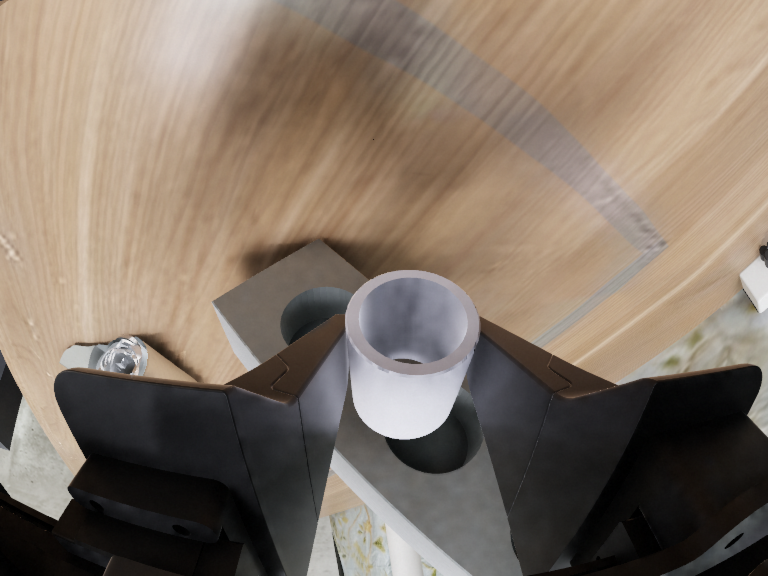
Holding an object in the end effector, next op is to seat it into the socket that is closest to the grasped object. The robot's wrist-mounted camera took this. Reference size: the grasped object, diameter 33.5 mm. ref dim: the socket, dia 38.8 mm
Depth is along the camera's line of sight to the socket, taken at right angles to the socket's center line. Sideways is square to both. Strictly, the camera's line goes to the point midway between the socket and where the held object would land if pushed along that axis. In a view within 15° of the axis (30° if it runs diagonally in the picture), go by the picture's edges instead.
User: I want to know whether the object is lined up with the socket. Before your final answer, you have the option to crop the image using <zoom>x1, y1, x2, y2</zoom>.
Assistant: <zoom>210, 240, 510, 540</zoom>
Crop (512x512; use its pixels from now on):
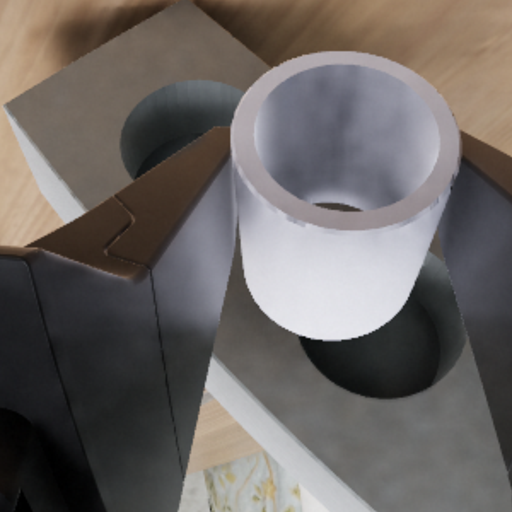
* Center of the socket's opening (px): [383, 313]
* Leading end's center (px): [330, 260]
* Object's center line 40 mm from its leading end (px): [347, 134]
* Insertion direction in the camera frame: [-0.07, 0.65, 0.76]
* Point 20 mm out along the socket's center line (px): [402, 277]
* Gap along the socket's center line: 19 mm
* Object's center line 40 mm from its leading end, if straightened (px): [361, 142]
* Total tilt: 3°
